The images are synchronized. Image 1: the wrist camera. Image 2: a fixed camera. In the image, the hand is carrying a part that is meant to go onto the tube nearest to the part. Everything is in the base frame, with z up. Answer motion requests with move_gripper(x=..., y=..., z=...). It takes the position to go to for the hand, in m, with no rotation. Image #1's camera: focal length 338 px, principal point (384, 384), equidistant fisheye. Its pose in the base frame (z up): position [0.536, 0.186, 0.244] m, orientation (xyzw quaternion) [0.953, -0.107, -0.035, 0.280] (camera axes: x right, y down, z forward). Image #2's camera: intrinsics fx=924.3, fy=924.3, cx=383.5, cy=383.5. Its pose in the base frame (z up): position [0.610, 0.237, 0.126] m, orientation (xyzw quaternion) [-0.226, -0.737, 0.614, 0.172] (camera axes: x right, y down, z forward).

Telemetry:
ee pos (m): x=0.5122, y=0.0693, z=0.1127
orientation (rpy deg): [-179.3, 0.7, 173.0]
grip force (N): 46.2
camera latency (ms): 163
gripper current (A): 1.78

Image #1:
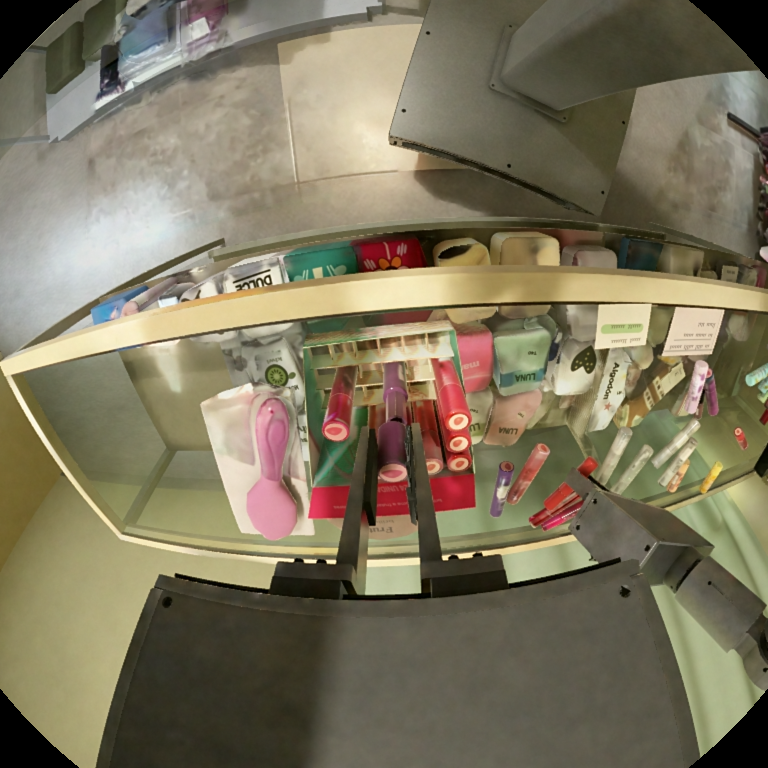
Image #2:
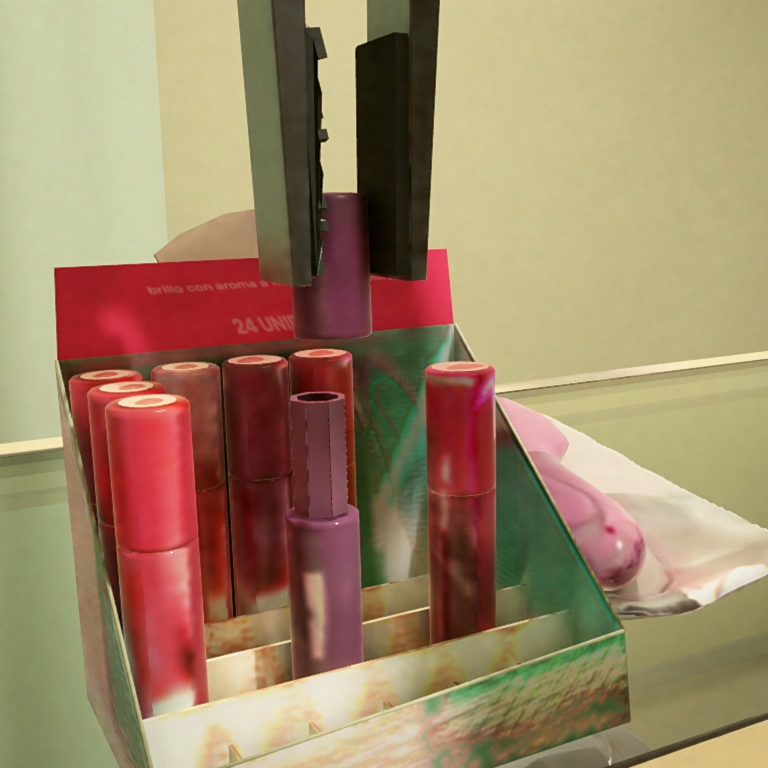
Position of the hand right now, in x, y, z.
x=0.5122, y=0.0693, z=0.1127
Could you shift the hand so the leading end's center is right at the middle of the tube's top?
move_gripper(x=0.5133, y=0.0633, z=0.0985)
